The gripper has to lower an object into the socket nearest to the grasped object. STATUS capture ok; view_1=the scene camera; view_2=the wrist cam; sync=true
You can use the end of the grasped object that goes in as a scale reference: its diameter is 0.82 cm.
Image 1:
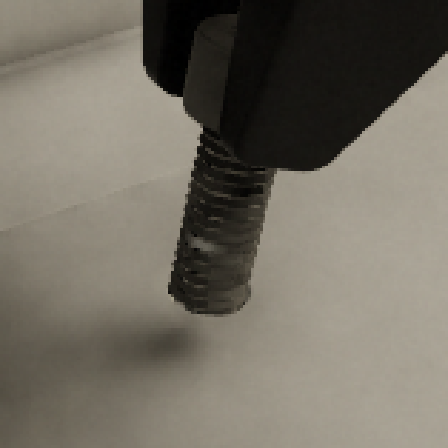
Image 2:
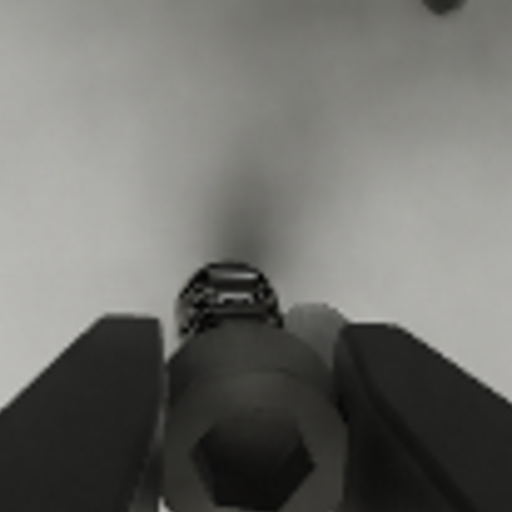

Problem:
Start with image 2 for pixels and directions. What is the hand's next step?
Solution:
Swing the object's tail end 2 degrees left and 12 degrees up in the image, pivoting on its leading end. Move the object 7.3 mm right and 4.9 mm down in the image. Then push it straight in.
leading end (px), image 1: (205, 297)
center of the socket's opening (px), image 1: (209, 289)
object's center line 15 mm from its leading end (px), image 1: (234, 166)
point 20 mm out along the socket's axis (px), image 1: (216, 131)
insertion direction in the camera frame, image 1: [-0.03, 0.76, 0.65]
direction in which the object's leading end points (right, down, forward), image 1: [-0.19, 0.82, 0.53]
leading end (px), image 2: (226, 308)
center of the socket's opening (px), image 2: (313, 359)
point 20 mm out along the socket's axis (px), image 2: (335, 405)
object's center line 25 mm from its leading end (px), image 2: (248, 438)
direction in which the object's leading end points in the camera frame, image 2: [-0.02, -0.22, 0.98]
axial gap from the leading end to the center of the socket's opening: 5.5 mm
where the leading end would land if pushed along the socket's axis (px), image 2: (224, 299)
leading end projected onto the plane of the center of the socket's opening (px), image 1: (204, 338)
